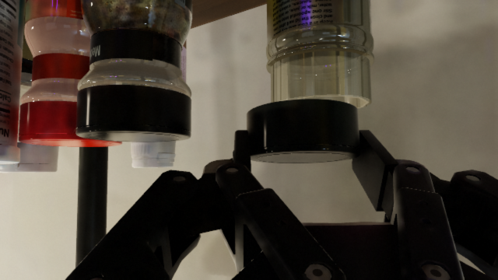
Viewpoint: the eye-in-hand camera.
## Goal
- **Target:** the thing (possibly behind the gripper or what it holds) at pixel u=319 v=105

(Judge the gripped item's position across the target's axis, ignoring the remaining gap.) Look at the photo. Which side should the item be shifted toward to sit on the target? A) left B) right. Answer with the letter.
B

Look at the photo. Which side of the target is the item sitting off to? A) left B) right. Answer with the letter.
A

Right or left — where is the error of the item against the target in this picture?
Left

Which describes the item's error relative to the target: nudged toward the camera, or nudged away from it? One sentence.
It's nudged toward the camera.

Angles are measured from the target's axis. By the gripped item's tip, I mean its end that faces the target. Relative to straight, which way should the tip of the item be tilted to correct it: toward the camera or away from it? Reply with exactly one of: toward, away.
toward

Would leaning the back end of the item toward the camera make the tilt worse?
Yes
